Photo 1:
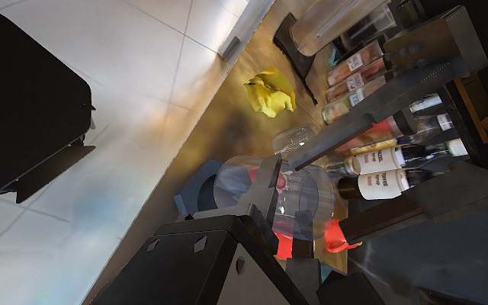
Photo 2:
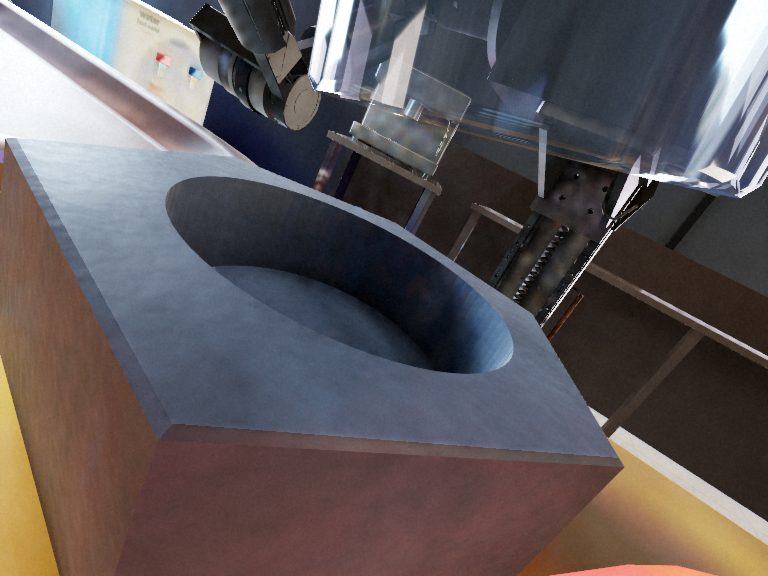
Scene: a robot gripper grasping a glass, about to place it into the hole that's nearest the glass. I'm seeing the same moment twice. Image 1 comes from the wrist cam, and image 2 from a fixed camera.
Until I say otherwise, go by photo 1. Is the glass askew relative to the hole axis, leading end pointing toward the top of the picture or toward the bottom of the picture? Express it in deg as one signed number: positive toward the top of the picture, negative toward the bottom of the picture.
12.9
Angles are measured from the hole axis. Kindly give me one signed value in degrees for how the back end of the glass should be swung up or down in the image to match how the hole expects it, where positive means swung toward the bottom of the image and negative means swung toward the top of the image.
-12.9°
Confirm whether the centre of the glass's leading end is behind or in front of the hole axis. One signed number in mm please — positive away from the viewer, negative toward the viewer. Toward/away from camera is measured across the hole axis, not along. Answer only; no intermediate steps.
5.2
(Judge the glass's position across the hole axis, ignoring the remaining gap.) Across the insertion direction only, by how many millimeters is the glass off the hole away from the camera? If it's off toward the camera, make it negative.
+5.2 mm
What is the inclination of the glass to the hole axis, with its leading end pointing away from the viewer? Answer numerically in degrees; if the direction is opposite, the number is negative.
-2.4
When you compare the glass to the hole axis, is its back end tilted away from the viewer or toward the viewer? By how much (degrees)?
2.4° away
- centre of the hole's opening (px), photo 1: (225, 200)
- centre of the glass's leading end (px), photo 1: (240, 186)
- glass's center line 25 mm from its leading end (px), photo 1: (253, 189)
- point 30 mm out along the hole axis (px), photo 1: (236, 199)
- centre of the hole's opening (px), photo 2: (359, 255)
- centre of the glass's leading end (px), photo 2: (503, 140)
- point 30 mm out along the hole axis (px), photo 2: (419, 130)
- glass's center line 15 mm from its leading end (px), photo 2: (533, 54)
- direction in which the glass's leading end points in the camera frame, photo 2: [-0.23, 0.88, 0.41]
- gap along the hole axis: 35.5 mm
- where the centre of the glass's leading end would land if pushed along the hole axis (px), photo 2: (420, 288)
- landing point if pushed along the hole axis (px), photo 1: (227, 189)
